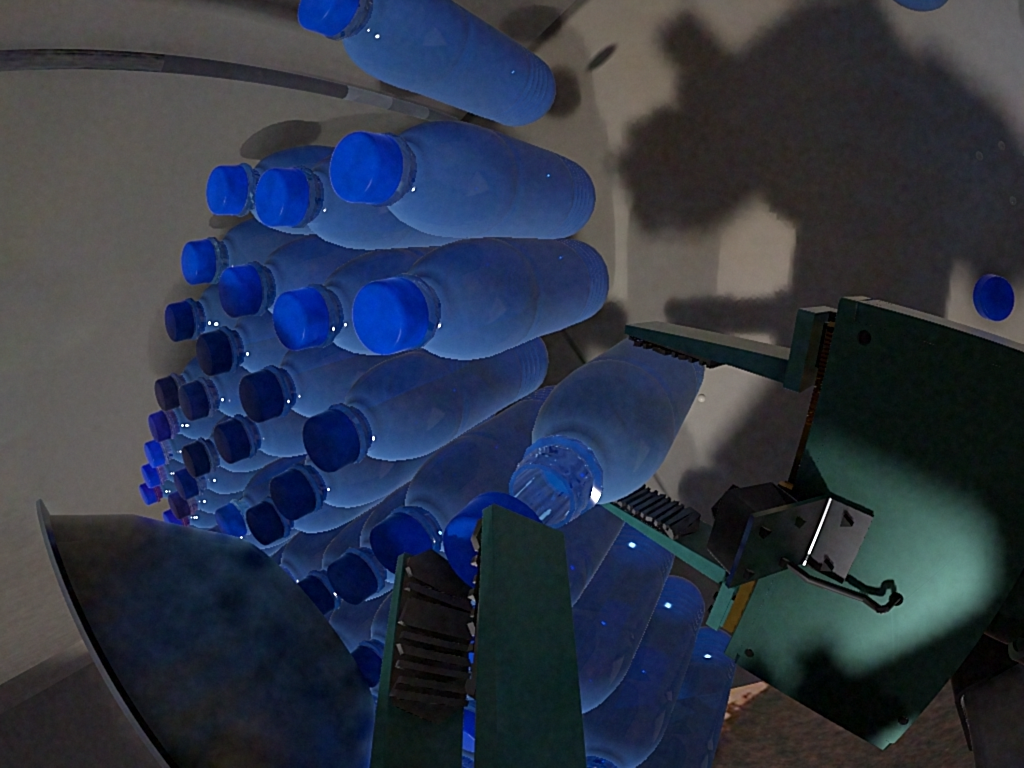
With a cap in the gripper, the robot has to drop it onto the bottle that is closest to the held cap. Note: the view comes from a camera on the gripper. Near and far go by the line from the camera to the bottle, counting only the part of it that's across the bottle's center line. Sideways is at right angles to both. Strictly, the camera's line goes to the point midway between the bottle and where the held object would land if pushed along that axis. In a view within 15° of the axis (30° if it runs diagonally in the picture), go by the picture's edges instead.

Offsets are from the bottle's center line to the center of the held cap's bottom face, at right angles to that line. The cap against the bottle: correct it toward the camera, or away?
toward the camera
